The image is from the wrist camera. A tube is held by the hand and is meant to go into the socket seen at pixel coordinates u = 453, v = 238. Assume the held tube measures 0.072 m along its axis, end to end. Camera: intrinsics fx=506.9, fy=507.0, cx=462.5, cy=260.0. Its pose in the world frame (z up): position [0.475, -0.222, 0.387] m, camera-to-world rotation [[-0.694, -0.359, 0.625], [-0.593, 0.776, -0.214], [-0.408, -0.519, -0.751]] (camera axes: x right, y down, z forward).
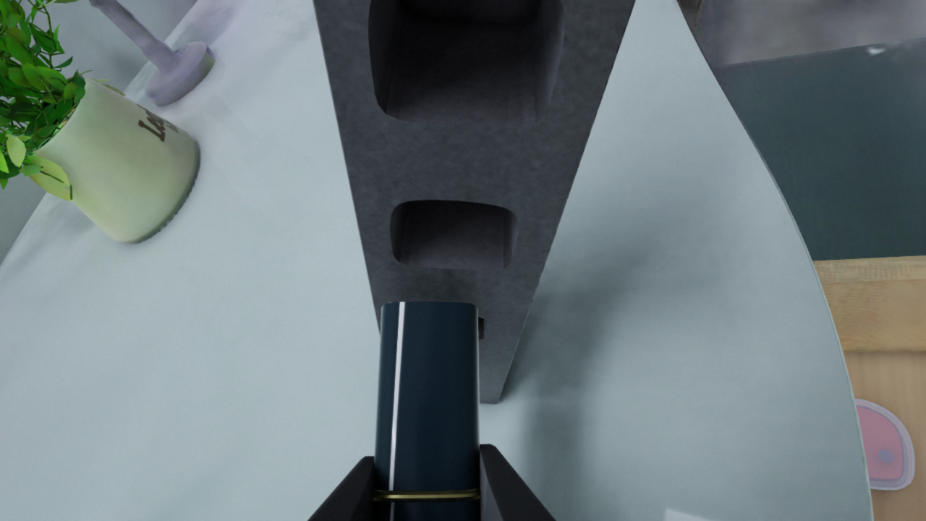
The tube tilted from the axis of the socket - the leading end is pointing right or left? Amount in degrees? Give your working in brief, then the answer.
Leading end at [430, 310]
30 mm back along its center line: [427, 453]
If it were straight, that would be at [418, 449]
The difference has a component of 9.6 px right
At about 5.07 px/mm, that's 9.6 / 5.07 = 1.9 mm
Its tail end leans asin(1.9 / 30) = 4° that way, so its leading end points left
=> left, 4 degrees
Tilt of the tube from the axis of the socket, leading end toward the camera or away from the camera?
toward
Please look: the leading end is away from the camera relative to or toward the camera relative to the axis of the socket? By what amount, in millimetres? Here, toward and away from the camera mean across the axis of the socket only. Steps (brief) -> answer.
Leading end at [430, 310], socket at [453, 238]
Gap along the axis ≈ 6.1 mm
Pushed straight in, it lands at [432, 286]
Its miss has a component of 49.8 px away from the camera
Scale that way ≈ 2.54 px/mm
Offset = 49.8 / 2.54 = 19.6 mm
=> away, 19.6 mm
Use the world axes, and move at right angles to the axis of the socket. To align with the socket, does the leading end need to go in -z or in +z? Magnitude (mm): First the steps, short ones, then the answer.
Move right ≈ 3.8 mm, along [-0.69, -0.54, -0.48]
Move away from the camera ≈ -19.6 mm, along [0.38, 0.29, -0.88]
z: 3.8 × -0.48 + -19.6 × -0.88 = 15.4 mm
=> +z, 15.4 mm
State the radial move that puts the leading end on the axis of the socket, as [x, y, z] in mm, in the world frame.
[-10.0, -7.8, 15.4]
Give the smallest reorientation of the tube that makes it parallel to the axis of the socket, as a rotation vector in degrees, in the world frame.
[11, 9, 4]
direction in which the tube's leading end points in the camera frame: [0.00, -0.95, 0.33]
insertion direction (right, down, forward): [0.04, -0.83, 0.55]
